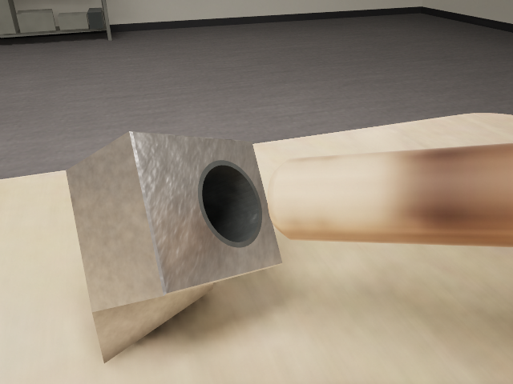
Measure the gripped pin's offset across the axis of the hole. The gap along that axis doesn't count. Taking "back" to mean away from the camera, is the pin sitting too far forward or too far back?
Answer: too far back
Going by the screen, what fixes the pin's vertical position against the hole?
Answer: Bring it higher
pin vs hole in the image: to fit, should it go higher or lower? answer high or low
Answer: high
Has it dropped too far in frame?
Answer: Yes
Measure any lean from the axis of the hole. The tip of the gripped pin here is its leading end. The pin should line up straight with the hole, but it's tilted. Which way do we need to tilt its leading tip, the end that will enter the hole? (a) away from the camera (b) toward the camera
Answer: a
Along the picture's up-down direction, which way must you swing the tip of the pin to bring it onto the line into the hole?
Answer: Downward
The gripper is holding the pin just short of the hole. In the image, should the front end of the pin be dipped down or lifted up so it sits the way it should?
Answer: down
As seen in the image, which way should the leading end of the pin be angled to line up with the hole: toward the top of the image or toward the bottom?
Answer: bottom
